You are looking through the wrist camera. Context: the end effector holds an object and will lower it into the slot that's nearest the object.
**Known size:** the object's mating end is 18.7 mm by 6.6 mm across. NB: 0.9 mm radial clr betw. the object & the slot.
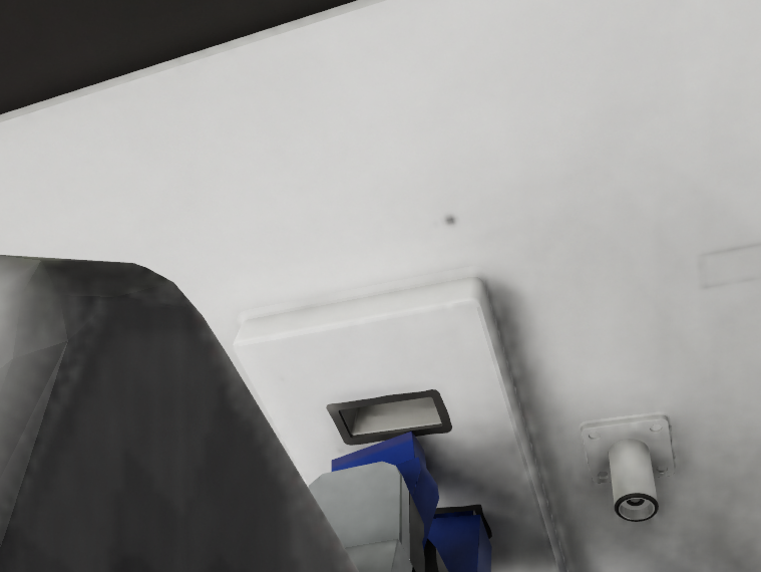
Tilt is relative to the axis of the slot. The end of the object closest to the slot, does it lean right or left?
It leans left.
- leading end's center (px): (377, 455)
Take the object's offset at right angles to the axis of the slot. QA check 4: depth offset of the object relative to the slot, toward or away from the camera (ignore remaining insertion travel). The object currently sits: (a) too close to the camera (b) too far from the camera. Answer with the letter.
b
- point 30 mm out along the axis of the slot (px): (368, 535)
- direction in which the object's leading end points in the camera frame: [-0.04, -0.65, 0.76]
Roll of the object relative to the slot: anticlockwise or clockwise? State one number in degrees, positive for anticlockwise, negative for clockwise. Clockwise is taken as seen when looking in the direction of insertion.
7
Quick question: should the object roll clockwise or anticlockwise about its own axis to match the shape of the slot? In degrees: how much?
7° clockwise
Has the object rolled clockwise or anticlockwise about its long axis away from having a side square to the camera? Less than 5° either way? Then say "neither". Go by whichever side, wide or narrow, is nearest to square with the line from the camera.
anticlockwise
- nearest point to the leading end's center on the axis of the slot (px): (388, 428)
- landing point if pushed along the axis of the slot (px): (379, 445)
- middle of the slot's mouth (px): (390, 418)
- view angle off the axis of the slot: 45°
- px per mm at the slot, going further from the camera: 3.4
